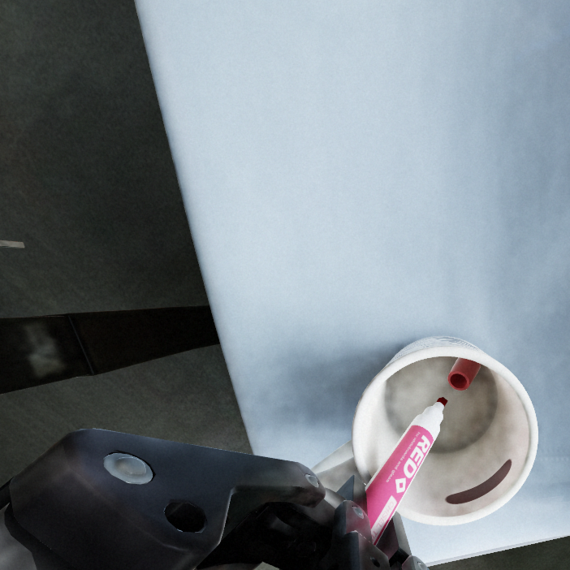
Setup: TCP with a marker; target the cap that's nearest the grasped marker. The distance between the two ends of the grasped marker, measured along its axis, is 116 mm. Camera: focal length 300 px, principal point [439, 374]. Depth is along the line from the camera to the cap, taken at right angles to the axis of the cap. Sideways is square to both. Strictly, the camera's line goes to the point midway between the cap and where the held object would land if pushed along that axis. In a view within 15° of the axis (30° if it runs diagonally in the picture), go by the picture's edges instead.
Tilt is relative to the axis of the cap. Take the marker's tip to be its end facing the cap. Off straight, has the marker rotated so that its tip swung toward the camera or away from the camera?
Toward the camera
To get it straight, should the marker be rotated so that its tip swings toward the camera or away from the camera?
Away from the camera
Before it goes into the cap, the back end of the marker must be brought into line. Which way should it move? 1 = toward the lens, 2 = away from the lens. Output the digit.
1
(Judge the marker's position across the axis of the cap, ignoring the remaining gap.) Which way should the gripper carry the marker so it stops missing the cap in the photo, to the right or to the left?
It should carry it to the right.
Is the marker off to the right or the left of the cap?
It's off to the left.
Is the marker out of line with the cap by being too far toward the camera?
Yes
